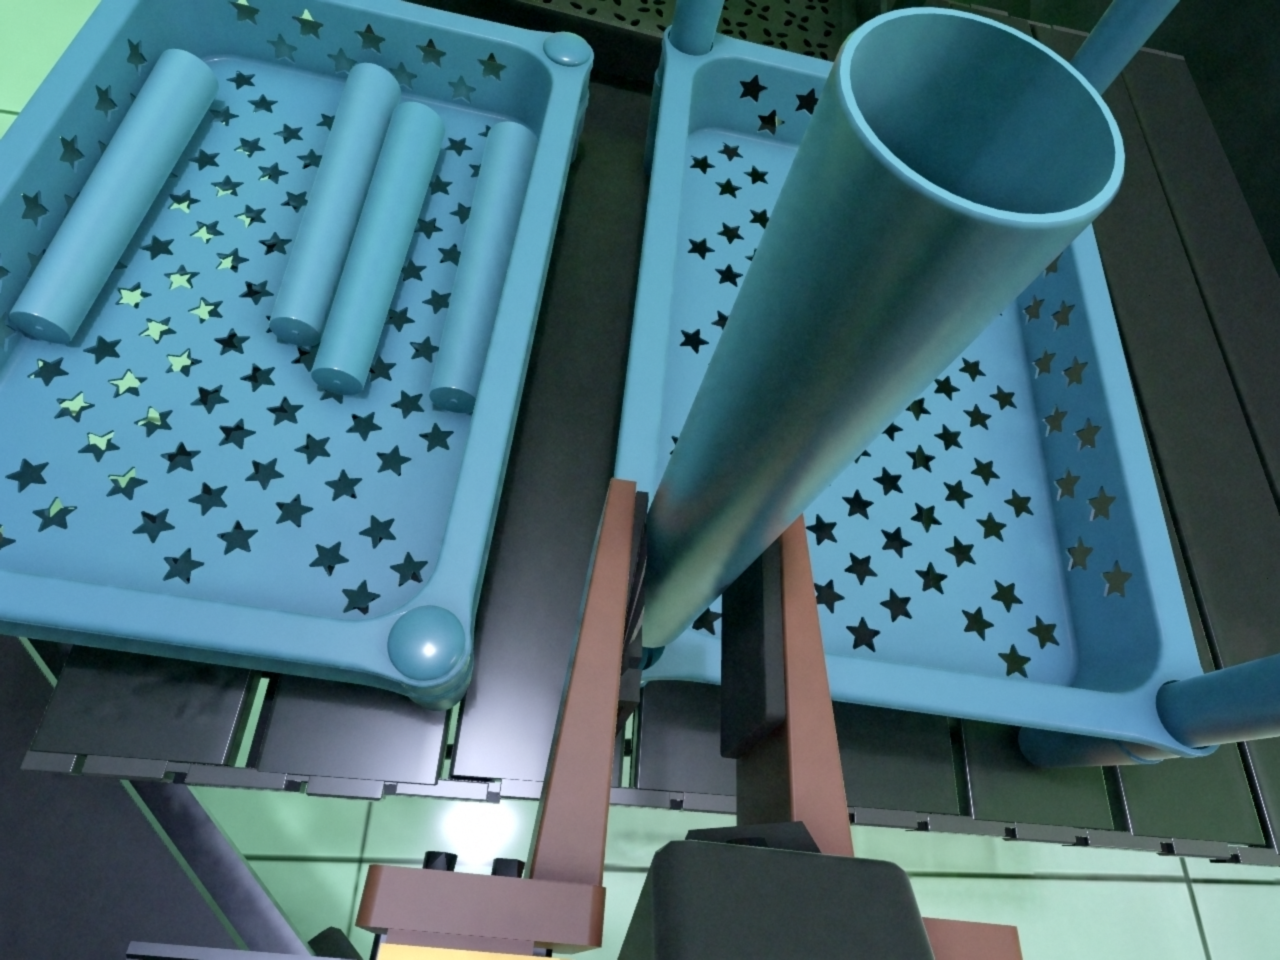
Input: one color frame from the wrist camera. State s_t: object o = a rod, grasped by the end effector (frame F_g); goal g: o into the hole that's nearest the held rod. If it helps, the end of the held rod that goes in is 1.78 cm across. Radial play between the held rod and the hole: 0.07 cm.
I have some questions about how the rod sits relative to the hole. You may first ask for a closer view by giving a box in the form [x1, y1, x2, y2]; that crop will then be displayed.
[480, 480, 790, 790]
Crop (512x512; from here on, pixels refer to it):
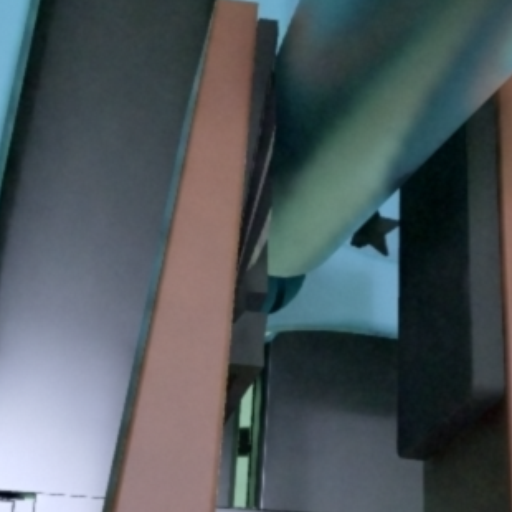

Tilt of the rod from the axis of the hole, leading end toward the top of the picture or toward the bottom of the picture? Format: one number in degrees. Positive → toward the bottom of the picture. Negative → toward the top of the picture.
-1

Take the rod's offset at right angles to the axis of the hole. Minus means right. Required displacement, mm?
-1.2 mm

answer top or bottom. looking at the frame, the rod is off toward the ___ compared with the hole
bottom

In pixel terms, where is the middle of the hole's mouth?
(248, 256)

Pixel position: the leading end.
(280, 214)

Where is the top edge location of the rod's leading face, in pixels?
(279, 152)

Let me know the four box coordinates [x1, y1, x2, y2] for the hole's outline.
[188, 198, 306, 317]

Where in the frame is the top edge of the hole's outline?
(248, 198)

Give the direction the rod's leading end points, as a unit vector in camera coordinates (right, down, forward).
[-0.17, 0.42, 0.89]

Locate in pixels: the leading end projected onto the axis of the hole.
(288, 193)

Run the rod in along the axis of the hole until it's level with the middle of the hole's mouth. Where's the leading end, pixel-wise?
(240, 275)
